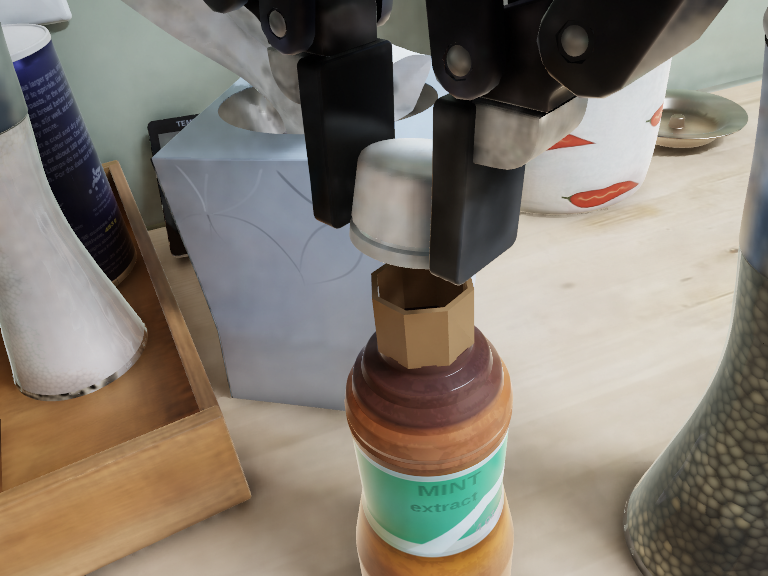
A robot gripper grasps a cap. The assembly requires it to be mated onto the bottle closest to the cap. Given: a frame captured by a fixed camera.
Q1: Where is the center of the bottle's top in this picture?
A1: (421, 281)

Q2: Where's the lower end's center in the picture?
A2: (415, 238)

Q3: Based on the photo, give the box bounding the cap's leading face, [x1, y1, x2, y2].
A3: [349, 212, 482, 270]

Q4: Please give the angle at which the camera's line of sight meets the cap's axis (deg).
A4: 65.0 degrees

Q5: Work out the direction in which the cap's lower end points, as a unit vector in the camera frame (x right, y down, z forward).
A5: [-0.07, 0.87, 0.50]

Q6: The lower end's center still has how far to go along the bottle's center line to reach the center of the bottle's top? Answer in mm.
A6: 9.0 mm

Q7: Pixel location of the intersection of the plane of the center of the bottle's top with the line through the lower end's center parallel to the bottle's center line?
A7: (417, 270)

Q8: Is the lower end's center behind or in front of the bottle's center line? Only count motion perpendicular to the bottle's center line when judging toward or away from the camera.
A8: Behind

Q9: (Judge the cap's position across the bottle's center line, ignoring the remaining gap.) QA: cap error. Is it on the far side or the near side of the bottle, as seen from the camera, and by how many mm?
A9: Far side, 4.2 mm

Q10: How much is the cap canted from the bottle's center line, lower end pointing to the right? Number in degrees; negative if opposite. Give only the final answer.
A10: -8.6

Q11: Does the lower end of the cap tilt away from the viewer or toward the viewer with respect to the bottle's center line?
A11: Toward

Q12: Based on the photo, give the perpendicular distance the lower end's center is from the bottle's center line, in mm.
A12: 4.2 mm
